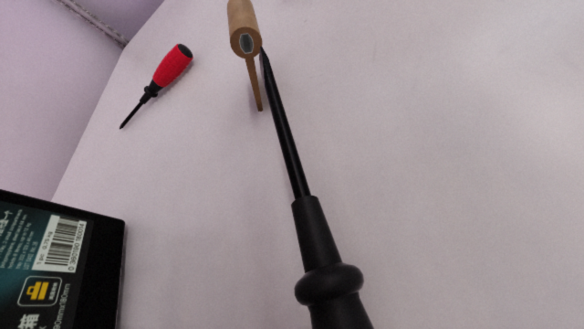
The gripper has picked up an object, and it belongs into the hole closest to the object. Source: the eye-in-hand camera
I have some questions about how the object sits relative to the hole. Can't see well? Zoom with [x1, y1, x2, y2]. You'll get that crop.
[190, 0, 310, 120]
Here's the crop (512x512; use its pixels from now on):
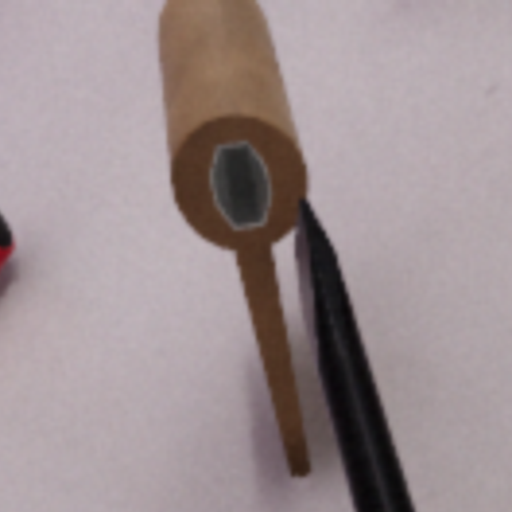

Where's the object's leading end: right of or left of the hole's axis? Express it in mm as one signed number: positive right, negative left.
+5.4

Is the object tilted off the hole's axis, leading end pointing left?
Yes

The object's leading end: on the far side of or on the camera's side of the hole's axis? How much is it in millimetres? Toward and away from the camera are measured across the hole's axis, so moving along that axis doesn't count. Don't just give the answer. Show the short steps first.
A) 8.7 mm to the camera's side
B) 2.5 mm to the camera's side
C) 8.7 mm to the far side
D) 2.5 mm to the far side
Leading end at (300, 222), hole at (241, 186)
Gap along the axis ≈ 27.3 mm
Pushed straight in, it lands at (271, 100)
Its miss has a component of 80.0 px towards the camera
Scale that way ≈ 9.23 px/mm
Offset = 80.0 / 9.23 = 8.7 mm
Final answer: A

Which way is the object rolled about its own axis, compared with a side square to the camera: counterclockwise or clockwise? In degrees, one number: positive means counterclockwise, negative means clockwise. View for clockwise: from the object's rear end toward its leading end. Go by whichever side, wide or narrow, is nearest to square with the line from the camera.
-22

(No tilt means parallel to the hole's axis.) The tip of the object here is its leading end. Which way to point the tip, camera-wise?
Away from the camera.

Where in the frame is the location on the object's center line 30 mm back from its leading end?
(365, 444)

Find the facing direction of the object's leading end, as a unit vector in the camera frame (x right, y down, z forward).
[-0.24, -0.83, 0.50]

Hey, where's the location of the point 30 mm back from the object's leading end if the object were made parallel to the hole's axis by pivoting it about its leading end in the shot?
(347, 414)

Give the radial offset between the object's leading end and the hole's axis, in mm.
10.2 mm
